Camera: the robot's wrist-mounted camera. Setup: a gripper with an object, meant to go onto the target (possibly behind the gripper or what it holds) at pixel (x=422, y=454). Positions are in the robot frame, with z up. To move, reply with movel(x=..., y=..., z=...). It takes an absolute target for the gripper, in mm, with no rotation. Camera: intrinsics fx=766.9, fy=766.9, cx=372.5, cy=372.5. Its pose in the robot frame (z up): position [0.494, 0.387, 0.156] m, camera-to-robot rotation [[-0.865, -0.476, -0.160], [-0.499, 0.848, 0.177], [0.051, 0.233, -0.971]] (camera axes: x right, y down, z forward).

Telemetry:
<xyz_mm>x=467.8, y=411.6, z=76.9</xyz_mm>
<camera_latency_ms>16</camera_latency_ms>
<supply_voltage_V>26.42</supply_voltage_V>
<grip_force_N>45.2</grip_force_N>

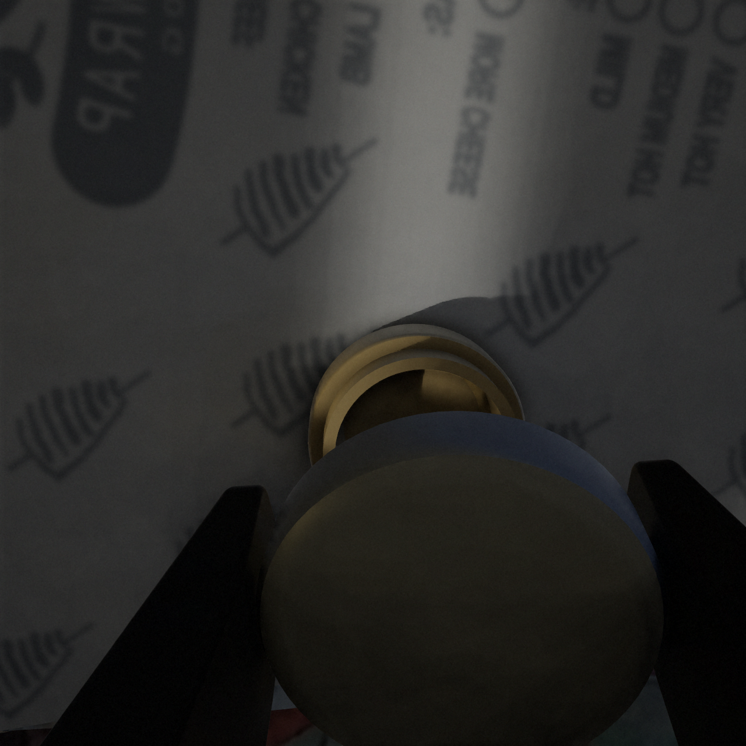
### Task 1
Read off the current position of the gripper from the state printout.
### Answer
x=467.8, y=411.6, z=76.9
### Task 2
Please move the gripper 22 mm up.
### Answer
movel(x=467.8, y=411.6, z=98.9)
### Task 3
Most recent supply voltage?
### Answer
26.42 V
